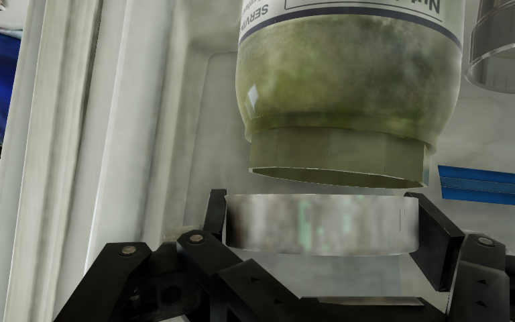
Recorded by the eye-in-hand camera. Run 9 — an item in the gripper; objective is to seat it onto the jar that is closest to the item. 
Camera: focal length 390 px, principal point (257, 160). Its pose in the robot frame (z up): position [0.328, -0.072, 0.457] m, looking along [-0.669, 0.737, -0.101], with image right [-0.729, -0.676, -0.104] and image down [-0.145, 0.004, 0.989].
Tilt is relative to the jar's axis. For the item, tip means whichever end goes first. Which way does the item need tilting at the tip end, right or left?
Right

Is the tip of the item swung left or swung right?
It's swung left.

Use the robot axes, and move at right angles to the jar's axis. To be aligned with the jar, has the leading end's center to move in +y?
No

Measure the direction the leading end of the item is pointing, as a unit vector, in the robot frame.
[0.05, 0.08, -1.00]

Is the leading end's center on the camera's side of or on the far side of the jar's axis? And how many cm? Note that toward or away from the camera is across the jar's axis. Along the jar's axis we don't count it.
Unclear from this view: probably between 1.50 cm to the camera's side and 0.70 cm to the far side. A closer look or another angle would help.

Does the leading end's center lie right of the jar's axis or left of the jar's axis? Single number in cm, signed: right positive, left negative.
-0.57

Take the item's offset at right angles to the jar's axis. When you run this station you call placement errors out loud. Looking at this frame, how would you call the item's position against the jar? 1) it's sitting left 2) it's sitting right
1

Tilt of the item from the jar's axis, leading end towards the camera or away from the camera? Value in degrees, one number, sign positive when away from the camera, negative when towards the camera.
0

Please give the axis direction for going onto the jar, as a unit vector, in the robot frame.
[0.00, 0.00, -1.00]

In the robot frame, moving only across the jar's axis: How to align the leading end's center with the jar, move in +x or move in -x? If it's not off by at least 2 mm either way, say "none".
none

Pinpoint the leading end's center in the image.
(317, 197)

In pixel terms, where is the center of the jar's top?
(333, 179)

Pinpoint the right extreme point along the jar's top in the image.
(425, 188)

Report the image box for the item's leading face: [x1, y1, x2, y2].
[223, 193, 418, 200]

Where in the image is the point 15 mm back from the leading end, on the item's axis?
(317, 235)

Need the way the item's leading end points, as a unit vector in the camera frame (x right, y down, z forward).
[0.02, -0.99, 0.12]

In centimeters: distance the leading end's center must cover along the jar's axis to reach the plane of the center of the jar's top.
0.73 cm

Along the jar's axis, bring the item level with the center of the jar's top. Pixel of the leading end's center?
(318, 179)

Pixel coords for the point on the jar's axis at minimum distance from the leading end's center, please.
(331, 198)
